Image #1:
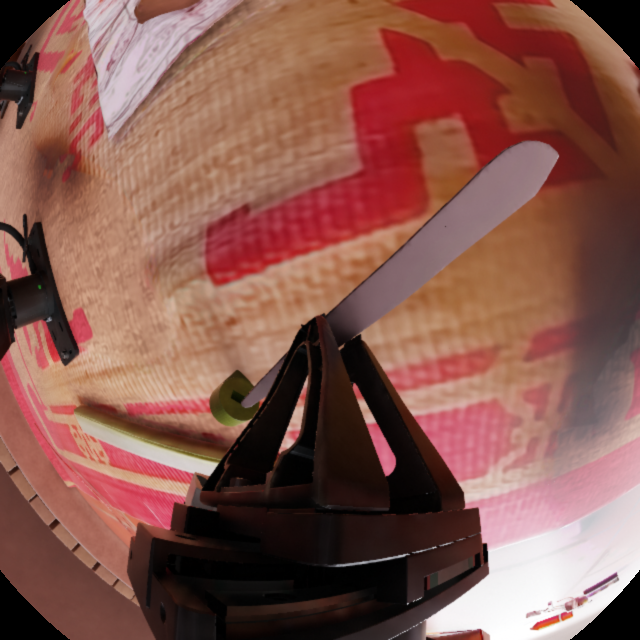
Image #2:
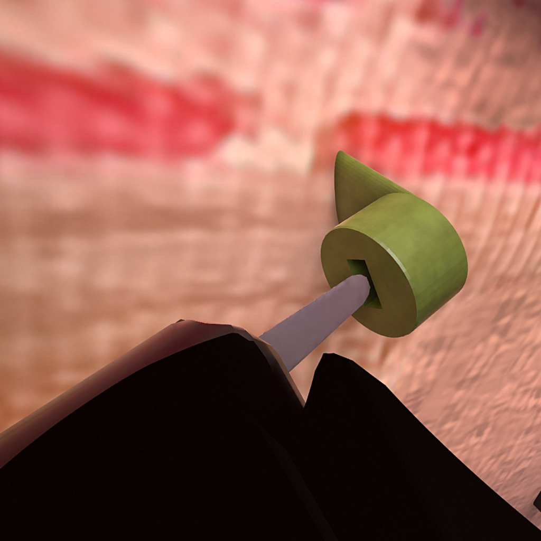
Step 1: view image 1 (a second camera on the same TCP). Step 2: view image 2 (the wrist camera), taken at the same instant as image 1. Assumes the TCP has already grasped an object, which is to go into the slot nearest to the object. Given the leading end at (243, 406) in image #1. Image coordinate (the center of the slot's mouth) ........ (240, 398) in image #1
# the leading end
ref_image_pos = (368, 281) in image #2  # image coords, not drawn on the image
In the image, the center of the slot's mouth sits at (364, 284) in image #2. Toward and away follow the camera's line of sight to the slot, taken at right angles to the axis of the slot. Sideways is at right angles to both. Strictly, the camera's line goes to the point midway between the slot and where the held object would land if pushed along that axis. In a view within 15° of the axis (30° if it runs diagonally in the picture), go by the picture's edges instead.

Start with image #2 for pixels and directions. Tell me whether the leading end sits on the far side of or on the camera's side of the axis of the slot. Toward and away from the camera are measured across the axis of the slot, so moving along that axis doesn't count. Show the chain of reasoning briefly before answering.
Image #2: leading end at (368, 281), slot at (364, 284)
Image #1: leading end at (243, 406), slot at (240, 398)
Let g be the gap along the axis, d the offset away from image #2's camera, and s the offset downward in image #2
s ≈ 0.0 mm
In image #2 it looks -1.1 mm out along the axis: 0.84 g + 0.54 d = -1.1
In image #1 it looks 4.8 mm across the axis (down is positive): -0.89 d - 0.46 s = 4.8
Solving: g = 2.2 mm, d = -5.4 mm
=> camera's side
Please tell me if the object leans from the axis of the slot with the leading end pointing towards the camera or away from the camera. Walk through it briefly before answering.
Leading end at (368, 281)
20 mm back along its center line: (295, 335)
If it were straight, that would be at (298, 333)
The difference has a component of 3.8 px away from the camera
At about 1.97 px/mm, that's 3.8 / 1.97 = 1.9 mm
Its rear end leans asin(1.9 / 20) = 5° that way, so its leading end points towards the camera
=> towards
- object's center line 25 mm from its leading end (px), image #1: (264, 390)
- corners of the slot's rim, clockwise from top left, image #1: (233, 389), (250, 399), (247, 407), (230, 397)
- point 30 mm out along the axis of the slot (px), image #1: (265, 383)
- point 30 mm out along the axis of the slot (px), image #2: (259, 361)
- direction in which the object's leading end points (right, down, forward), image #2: [0.79, -0.52, 0.32]
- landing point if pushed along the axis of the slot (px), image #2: (375, 276)
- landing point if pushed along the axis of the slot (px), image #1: (241, 407)
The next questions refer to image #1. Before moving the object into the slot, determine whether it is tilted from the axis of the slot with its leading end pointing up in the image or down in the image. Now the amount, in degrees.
5 degrees down
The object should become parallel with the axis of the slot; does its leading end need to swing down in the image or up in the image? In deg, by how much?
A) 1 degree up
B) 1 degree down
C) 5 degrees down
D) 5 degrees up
D
